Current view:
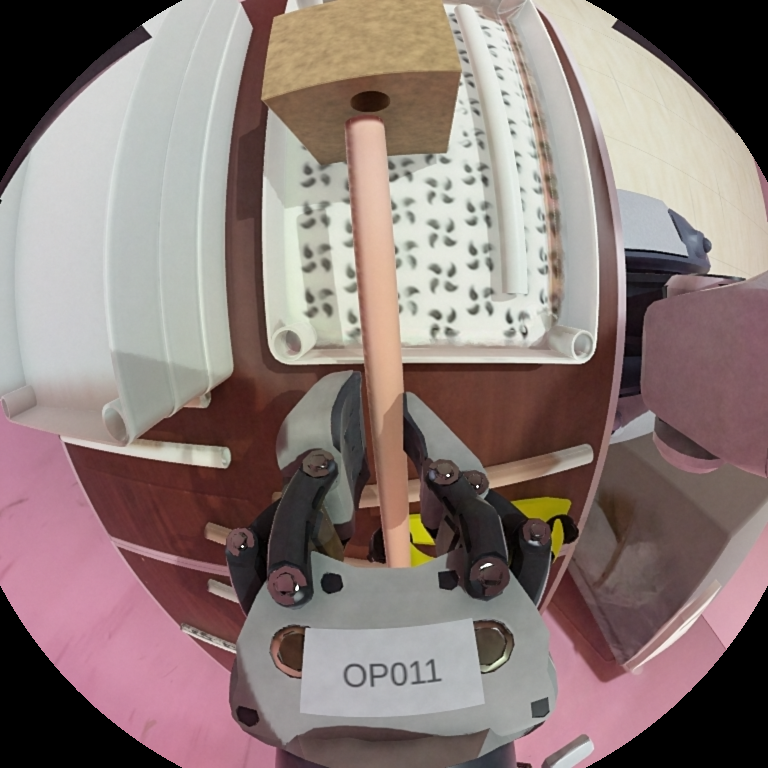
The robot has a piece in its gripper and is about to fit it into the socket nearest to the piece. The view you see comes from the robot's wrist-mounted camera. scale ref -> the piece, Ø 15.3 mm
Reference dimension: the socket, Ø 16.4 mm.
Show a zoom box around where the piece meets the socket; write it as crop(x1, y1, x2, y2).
crop(250, 80, 430, 260)
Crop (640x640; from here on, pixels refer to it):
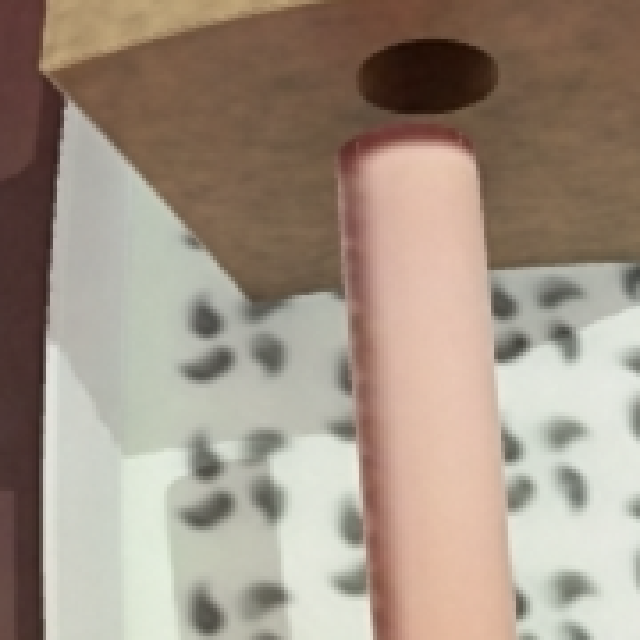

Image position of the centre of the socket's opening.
(427, 78)

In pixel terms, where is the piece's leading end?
(405, 154)

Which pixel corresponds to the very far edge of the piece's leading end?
(408, 183)

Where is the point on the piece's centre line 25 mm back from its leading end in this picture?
(420, 344)

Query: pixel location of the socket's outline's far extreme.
(428, 115)

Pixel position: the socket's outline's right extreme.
(500, 75)

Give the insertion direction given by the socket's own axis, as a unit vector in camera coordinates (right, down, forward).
[-0.06, -0.96, -0.28]

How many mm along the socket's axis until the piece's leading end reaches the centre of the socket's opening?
11.6 mm

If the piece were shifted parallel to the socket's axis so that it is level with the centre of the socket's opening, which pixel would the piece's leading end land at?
(401, 81)

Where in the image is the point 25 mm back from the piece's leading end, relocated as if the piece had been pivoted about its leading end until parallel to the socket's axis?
(416, 338)

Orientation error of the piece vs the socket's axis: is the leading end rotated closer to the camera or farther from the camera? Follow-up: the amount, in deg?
5 degrees closer

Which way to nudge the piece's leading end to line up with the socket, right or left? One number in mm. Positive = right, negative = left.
2.9

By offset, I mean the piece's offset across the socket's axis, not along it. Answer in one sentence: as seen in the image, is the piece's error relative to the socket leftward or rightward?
Its error is leftward.

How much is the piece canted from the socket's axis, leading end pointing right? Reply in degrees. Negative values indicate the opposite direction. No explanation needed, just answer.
-1
